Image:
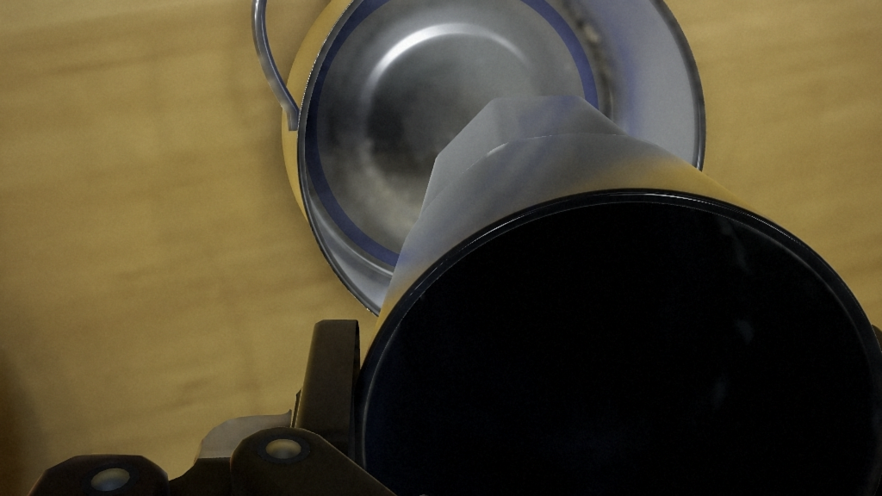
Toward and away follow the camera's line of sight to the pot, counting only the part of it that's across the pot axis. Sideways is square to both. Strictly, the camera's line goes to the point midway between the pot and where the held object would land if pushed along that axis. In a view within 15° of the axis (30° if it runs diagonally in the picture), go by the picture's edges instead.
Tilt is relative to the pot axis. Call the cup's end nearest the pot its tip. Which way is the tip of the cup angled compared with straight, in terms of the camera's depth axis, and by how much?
Away from the camera, 11°
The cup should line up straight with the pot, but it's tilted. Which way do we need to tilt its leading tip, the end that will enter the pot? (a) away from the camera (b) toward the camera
b
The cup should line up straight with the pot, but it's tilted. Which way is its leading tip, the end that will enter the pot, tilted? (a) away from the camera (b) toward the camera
a
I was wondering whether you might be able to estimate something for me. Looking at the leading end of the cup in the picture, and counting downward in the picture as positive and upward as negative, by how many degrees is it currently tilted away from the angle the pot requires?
-12°
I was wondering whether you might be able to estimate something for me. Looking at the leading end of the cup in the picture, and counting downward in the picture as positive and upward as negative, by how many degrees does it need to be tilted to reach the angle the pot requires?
+12°
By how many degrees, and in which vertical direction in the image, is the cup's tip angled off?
12° up
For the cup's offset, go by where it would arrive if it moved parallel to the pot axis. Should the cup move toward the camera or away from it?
toward
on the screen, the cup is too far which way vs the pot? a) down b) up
a
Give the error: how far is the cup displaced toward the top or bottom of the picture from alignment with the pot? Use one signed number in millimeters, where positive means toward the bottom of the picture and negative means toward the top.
+8.1 mm
